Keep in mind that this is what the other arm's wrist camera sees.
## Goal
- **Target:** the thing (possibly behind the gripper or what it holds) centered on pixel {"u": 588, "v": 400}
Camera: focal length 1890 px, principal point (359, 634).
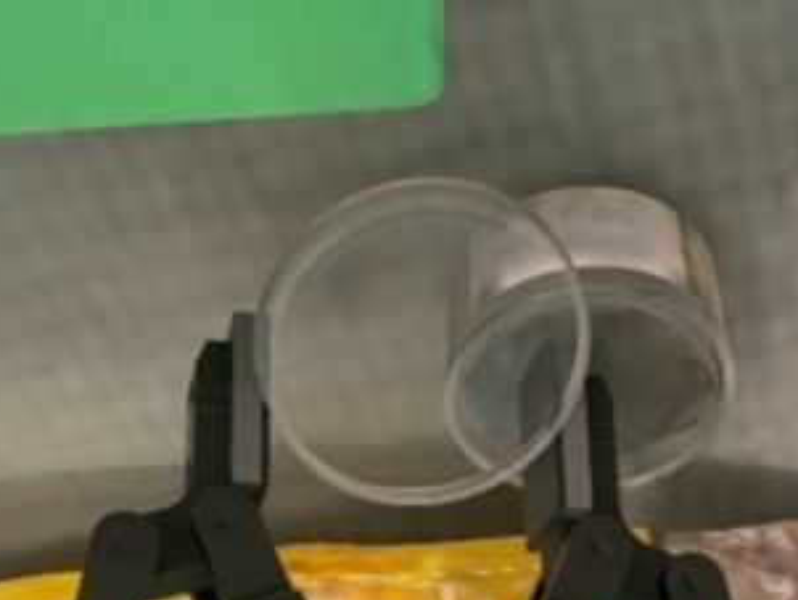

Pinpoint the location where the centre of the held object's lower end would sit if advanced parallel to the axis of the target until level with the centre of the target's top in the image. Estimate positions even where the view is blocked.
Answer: (420, 298)

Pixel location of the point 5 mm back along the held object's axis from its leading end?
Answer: (424, 352)

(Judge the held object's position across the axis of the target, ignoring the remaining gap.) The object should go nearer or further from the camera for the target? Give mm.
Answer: Further, 30.1 mm.

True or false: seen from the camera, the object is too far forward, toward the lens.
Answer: True

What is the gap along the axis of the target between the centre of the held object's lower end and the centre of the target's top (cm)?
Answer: 1.21

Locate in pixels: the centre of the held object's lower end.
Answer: (420, 342)

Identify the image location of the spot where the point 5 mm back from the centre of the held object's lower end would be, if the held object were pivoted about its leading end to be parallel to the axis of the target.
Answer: (420, 360)

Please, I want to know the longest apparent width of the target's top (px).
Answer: 295

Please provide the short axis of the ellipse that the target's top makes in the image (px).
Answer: 207

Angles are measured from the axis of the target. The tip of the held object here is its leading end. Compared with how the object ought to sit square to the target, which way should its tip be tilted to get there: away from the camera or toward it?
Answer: Toward it

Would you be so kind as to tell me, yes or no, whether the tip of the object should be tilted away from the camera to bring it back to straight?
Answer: No

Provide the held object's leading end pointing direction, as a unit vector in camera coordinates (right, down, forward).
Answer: [-0.13, -0.51, 0.85]

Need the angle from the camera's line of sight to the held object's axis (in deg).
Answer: 23.9

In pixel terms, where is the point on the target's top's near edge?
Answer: (588, 288)

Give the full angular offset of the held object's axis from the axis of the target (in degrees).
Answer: 22.4
